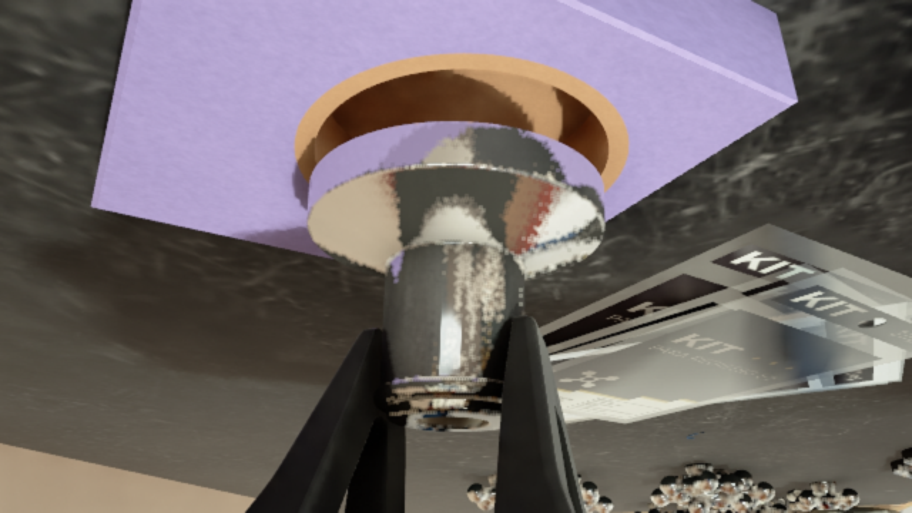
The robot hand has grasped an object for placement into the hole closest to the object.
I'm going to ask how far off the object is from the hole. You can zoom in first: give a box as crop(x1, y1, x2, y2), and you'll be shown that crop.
crop(150, 0, 650, 500)
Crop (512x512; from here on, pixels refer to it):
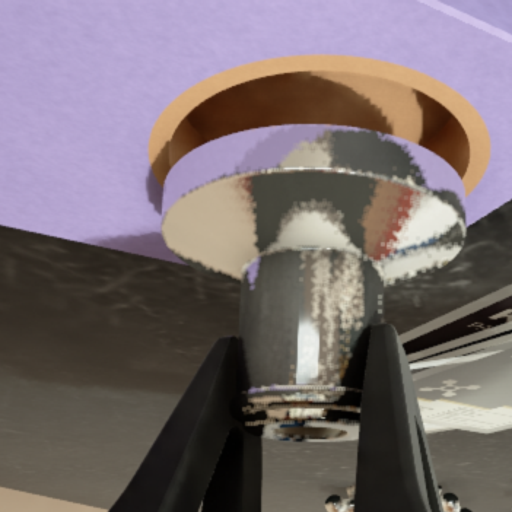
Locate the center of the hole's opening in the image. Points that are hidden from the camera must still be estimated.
(319, 168)
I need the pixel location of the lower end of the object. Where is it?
(314, 204)
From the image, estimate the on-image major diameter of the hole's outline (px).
300
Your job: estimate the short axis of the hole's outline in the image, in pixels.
165
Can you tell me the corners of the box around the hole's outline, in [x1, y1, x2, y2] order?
[169, 70, 470, 236]
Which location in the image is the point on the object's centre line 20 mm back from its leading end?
(312, 304)
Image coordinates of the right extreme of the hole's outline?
(467, 167)
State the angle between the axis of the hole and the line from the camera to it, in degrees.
58
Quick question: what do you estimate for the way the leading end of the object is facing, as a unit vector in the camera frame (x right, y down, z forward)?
[0.02, -0.93, 0.38]
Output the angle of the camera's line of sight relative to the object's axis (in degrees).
63
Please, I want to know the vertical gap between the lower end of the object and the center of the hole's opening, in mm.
7
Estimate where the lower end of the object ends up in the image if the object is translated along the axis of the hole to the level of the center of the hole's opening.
(314, 171)
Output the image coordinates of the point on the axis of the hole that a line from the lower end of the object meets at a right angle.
(319, 201)
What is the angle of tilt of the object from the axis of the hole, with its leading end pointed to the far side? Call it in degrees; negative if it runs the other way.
-3
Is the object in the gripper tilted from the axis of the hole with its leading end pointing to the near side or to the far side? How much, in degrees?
3° to the near side
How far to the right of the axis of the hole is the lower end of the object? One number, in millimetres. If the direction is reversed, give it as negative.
-1
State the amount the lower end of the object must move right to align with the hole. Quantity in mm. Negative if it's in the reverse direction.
1
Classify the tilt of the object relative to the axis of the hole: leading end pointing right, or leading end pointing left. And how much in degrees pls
1° right
